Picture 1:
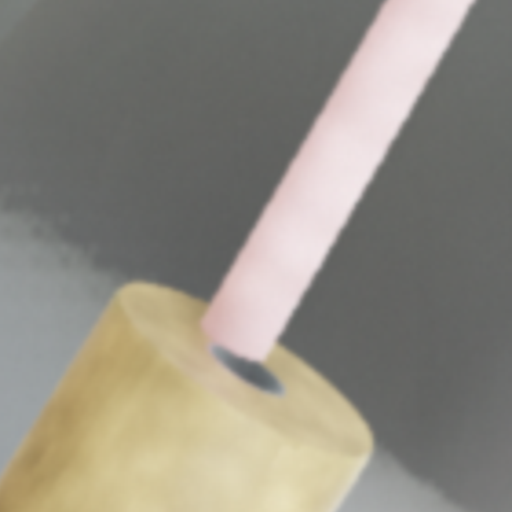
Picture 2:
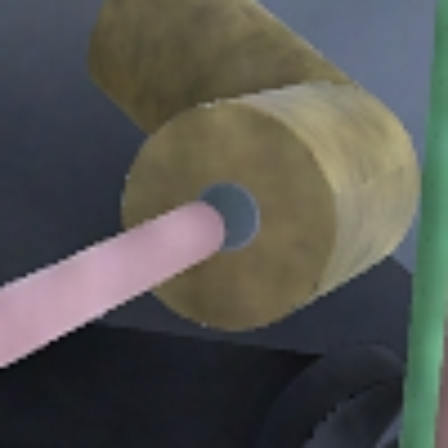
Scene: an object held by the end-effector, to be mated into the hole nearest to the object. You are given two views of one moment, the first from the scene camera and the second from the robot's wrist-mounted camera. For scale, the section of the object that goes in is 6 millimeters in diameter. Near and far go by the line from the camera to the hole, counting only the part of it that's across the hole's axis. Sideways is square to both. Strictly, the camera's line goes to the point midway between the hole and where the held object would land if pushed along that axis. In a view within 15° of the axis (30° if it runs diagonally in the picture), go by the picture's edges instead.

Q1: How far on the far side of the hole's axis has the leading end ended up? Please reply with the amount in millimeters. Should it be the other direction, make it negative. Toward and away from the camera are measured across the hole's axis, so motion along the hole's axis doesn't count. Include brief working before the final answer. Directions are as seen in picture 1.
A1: Picture 1: leading end at (232, 341), hole at (246, 368)
Picture 2: leading end at (198, 230), hole at (226, 216)
Let g be the gap along the axis, d the offset away from picture 1's camera, and s the offset to the right in picture 1
s ≈ -2.2 mm
In picture 1 it looks 1.3 mm out along the axis: 0.96 g + 0.26 d = 1.3
In picture 2 it looks 3.3 mm out along the axis: 0.33 g + 0.76 d - 0.56 s = 3.3
Solving: g = 0.7 mm, d = 2.4 mm
So: 2.4
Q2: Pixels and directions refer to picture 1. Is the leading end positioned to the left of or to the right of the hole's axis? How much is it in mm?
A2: 2.2 mm left
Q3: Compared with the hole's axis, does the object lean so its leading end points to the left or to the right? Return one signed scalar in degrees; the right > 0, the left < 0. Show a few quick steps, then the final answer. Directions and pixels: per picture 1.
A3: Leading end at (232, 341)
20 mm back along its center line: (354, 130)
If it were straight, that would be at (362, 135)
The difference has a component of 9.8 px to the left
At about 12.57 px/mm, that's 9.8 / 12.57 = 0.8 mm
Its tail end leans asin(0.8 / 20) = 2° that way, so its leading end points to the right
So: 2
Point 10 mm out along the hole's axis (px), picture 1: (311, 266)
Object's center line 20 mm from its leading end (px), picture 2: (130, 263)
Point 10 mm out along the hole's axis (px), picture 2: (195, 228)
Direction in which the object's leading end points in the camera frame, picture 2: [0.35, -0.02, 0.94]
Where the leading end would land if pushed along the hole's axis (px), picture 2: (200, 229)
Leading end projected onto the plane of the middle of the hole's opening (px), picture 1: (228, 347)
